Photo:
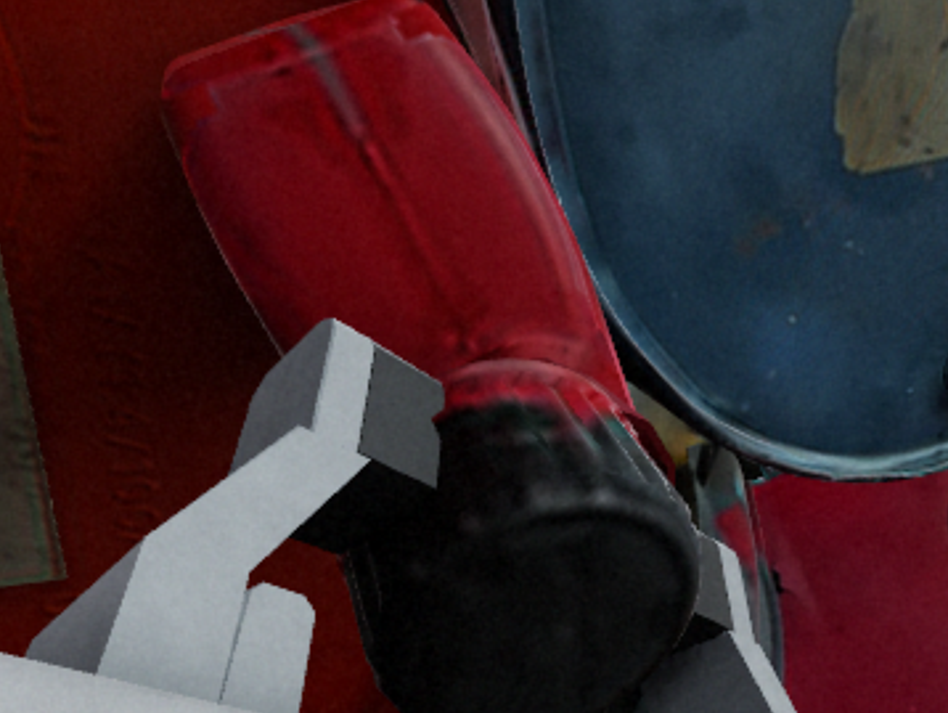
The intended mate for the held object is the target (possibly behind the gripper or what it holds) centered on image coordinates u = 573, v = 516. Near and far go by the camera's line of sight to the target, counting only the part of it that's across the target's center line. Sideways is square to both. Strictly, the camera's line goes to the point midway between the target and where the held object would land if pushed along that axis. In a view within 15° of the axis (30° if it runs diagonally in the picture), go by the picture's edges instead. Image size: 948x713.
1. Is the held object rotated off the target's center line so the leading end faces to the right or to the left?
Right
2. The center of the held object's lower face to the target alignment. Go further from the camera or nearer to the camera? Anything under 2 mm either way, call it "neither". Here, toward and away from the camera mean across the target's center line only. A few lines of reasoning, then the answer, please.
Leading end at (494, 501), target at (573, 516)
Gap along the axis ≈ 4.6 mm
Pushed straight on, it lands at (483, 487)
Its miss has a component of 77.8 px nearer to the camera
Scale that way ≈ 5.31 px/mm
Offset = 77.8 / 5.31 = 14.7 mm
Answer: Further
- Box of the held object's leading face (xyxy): [330, 360, 635, 623]
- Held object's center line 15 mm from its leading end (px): (524, 565)
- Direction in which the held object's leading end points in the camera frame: [-0.39, -0.48, 0.79]
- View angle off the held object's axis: 37 degrees
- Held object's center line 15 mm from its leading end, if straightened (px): (532, 554)
